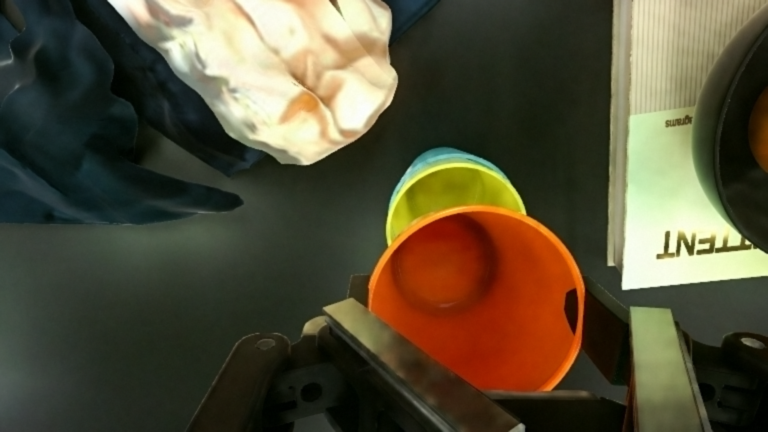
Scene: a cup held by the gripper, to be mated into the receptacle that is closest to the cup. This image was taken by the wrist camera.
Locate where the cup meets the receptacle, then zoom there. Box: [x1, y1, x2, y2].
[260, 102, 590, 432]
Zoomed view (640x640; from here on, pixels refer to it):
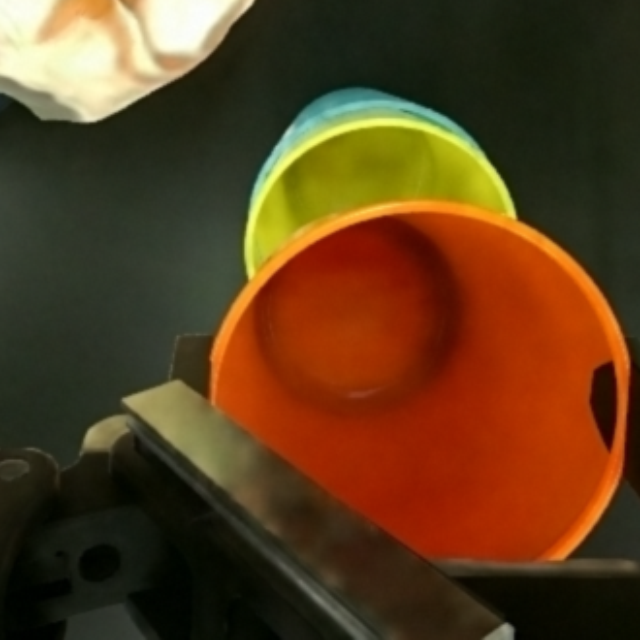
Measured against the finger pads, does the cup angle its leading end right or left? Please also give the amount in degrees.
1° right
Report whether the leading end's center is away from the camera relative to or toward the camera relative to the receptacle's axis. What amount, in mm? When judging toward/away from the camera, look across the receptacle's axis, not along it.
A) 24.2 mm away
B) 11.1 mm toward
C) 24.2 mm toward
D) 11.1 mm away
D
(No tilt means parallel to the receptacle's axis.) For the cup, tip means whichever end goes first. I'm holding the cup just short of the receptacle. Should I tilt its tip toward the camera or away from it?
Toward the camera.
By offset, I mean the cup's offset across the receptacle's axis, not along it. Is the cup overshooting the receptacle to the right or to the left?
left
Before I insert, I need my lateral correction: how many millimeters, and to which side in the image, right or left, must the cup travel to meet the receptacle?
10.8 mm, right
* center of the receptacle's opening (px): (380, 252)
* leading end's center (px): (354, 310)
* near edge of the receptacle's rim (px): (352, 129)
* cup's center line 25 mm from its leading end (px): (368, 333)
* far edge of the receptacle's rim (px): (406, 363)
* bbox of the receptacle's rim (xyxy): [252, 126, 510, 366]
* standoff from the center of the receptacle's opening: 10.6 mm
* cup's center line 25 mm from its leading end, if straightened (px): (362, 353)
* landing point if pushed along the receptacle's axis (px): (351, 294)
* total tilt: 13°
